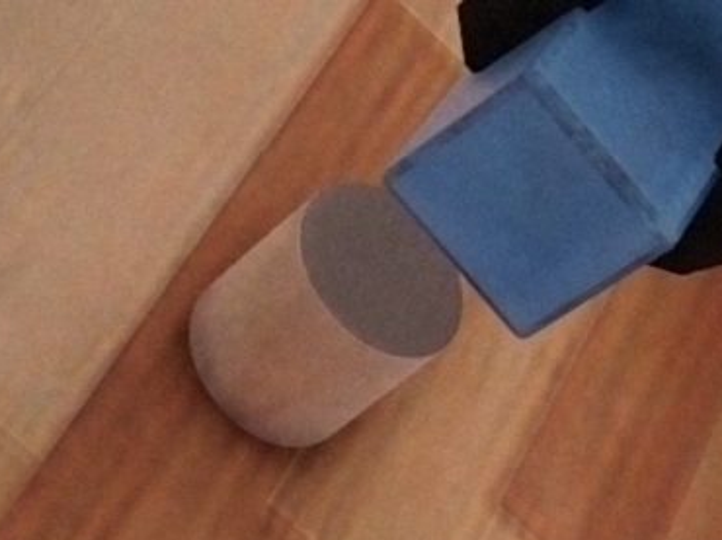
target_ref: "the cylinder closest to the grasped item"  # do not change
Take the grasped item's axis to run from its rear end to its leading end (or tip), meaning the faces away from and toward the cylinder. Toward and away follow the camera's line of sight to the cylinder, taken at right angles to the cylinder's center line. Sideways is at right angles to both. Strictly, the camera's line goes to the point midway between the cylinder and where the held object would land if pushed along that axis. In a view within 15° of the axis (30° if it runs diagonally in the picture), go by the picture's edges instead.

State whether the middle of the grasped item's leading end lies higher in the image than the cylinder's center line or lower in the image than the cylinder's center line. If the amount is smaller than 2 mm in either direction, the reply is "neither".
neither
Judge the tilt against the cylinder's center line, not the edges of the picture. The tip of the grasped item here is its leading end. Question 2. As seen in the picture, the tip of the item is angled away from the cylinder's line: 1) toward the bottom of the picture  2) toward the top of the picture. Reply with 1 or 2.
2
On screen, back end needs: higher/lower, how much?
Higher, 4°
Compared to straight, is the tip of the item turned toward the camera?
Yes
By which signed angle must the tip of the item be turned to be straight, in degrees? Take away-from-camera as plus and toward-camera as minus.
+2°
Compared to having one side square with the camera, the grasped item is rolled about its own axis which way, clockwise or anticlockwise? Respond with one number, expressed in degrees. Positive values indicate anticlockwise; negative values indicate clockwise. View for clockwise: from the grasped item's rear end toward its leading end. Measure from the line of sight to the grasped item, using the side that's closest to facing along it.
11
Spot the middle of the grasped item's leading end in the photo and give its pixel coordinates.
(534, 147)
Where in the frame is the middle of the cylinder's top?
(383, 268)
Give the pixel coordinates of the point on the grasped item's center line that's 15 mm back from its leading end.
(612, 94)
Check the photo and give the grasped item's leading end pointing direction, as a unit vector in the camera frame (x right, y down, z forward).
[-0.65, 0.39, 0.65]
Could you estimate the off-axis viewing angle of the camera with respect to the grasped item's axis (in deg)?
54
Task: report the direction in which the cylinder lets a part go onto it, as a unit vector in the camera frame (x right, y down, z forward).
[-0.59, 0.42, 0.69]
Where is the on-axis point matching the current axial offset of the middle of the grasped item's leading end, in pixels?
(533, 145)
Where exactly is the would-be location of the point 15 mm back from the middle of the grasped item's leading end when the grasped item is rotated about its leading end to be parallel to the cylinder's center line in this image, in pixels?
(605, 89)
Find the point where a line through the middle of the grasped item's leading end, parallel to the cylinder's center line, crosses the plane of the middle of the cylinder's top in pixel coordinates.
(384, 270)
